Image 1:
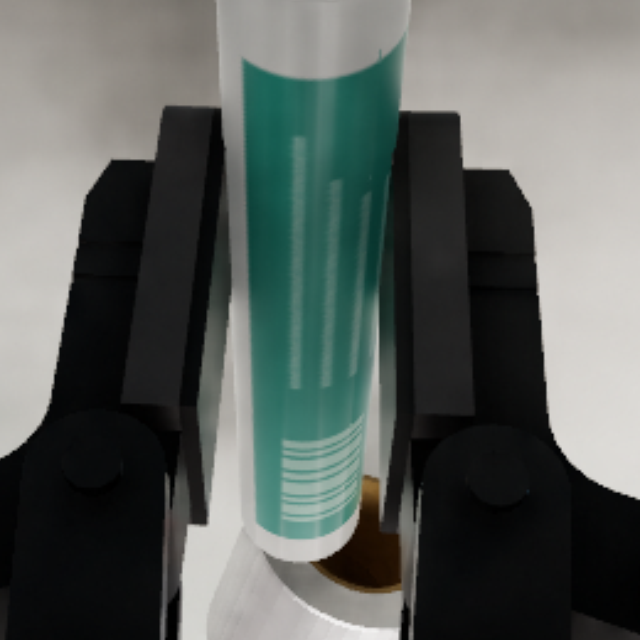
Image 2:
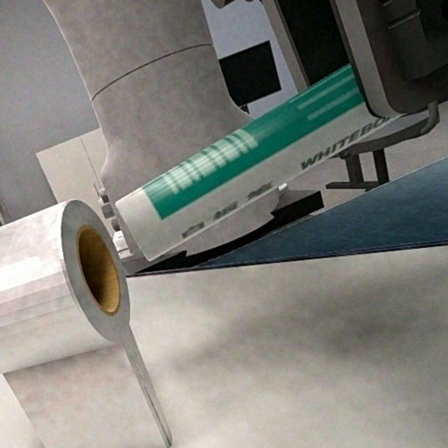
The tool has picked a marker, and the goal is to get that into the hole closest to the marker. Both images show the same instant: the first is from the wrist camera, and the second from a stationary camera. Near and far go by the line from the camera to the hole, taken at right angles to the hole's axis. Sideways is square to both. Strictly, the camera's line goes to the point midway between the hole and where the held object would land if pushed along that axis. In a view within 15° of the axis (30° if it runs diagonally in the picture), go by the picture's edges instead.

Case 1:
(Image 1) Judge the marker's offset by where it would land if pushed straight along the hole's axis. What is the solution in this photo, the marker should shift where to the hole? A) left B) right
B
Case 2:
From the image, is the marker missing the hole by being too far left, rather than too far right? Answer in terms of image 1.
Yes
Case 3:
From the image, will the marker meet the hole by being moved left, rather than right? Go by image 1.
No
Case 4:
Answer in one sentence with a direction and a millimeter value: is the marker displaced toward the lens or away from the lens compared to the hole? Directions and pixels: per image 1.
It is displaced 7.3 mm toward the lens.
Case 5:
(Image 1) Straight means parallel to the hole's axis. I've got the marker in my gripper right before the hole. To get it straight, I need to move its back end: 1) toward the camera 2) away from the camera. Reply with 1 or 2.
2
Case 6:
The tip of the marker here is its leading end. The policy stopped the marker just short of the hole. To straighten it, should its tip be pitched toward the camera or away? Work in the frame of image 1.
Its tip should be pitched toward the camera.
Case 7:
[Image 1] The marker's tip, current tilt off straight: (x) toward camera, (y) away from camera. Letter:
y
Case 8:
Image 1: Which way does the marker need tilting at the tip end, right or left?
Left
